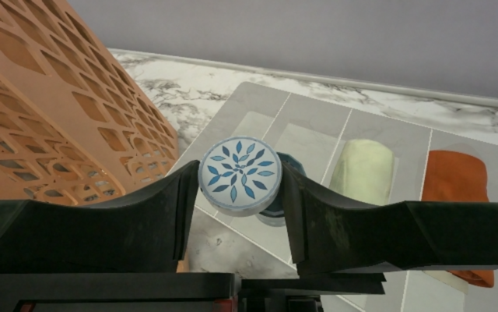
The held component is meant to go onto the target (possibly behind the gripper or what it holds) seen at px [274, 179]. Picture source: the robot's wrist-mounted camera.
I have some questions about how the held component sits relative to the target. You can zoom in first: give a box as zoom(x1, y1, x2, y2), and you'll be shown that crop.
zoom(150, 100, 340, 290)
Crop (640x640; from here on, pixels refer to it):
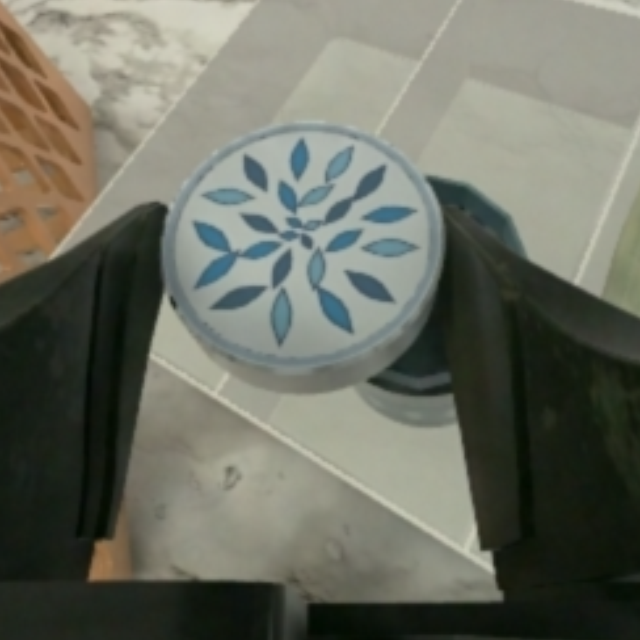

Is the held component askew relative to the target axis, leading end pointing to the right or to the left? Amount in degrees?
6° left

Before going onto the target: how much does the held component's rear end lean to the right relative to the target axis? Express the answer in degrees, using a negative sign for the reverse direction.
6
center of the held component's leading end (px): (307, 261)
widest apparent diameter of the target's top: 218 px
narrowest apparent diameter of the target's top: 201 px
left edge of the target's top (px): (313, 295)
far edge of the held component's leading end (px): (284, 159)
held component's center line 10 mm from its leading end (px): (303, 242)
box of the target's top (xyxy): [310, 174, 529, 376]
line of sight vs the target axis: 23°
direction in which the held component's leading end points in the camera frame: [0.05, 0.54, 0.84]
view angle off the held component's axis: 27°
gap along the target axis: 14.3 mm
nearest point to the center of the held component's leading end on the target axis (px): (415, 243)
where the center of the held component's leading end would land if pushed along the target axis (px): (317, 282)
